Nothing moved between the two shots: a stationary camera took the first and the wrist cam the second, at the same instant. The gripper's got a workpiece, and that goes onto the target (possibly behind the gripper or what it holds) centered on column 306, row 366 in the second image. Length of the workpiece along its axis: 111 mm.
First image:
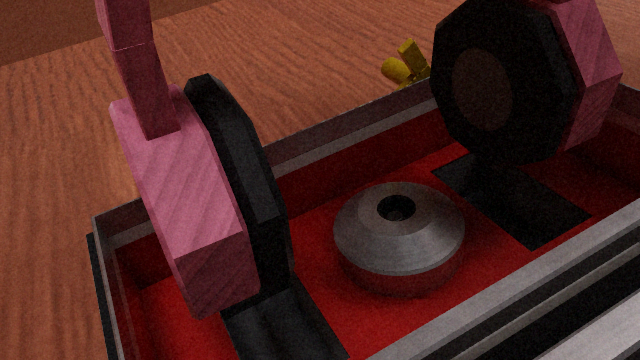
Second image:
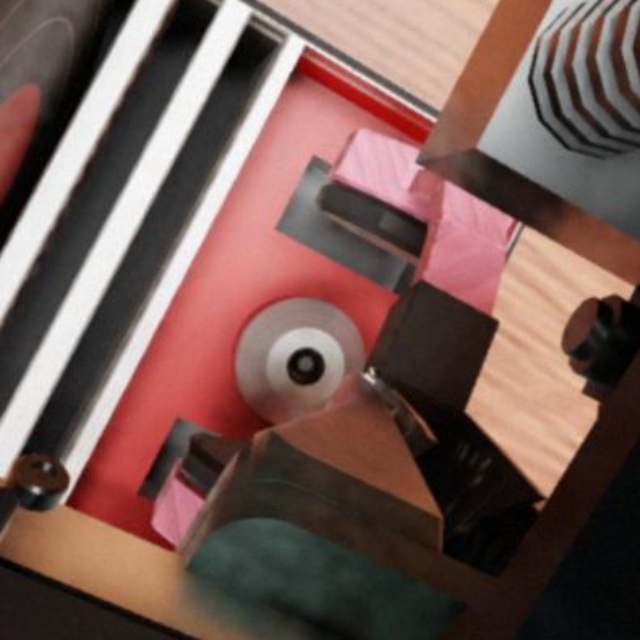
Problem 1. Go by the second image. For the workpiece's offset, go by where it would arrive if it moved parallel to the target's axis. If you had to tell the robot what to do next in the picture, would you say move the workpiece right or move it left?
I'd say move it left.

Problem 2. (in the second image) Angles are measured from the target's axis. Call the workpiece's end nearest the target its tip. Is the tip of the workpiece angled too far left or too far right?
Too far right

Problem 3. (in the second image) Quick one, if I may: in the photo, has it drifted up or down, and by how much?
Up, 5.9 mm

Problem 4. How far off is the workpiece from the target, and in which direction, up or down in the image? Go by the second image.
5.9 mm up
